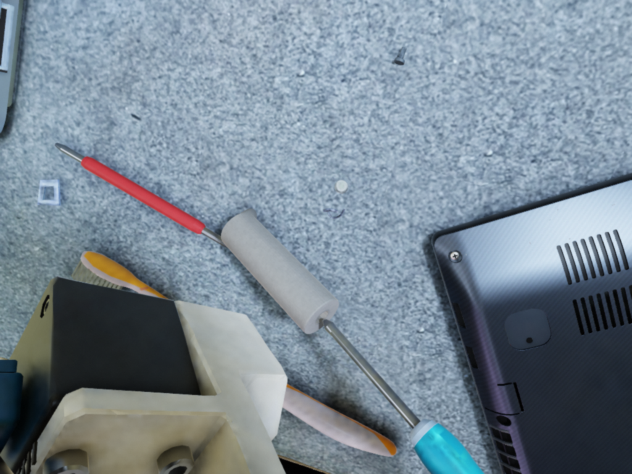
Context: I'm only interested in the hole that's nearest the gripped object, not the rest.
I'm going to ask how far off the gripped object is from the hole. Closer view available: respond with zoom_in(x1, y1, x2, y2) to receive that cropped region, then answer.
zoom_in(290, 300, 390, 400)
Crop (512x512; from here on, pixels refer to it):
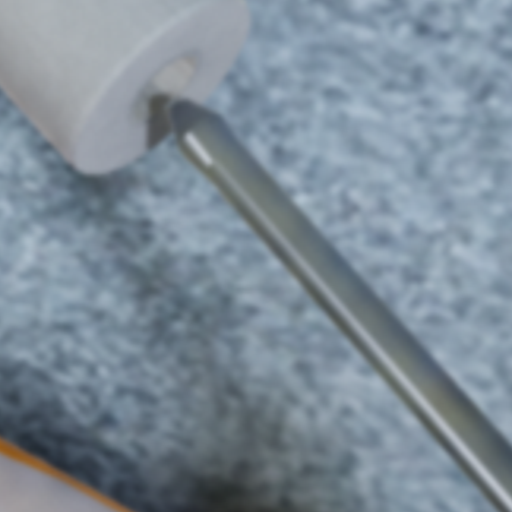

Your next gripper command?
Swing the gripped object's rear end 5 degrees further from the camera, pivoting on its leading end. Then guide it straight in.

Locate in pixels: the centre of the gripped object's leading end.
[177, 107]

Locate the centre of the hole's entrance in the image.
[164, 88]

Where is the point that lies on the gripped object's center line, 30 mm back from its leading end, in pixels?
[439, 395]

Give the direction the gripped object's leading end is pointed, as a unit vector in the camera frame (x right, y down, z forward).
[-0.61, -0.57, 0.55]

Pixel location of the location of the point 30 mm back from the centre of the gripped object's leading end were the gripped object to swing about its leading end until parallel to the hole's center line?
[451, 396]

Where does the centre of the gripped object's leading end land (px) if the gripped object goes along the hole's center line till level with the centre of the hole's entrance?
[159, 89]

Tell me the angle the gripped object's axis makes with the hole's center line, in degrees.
5 degrees
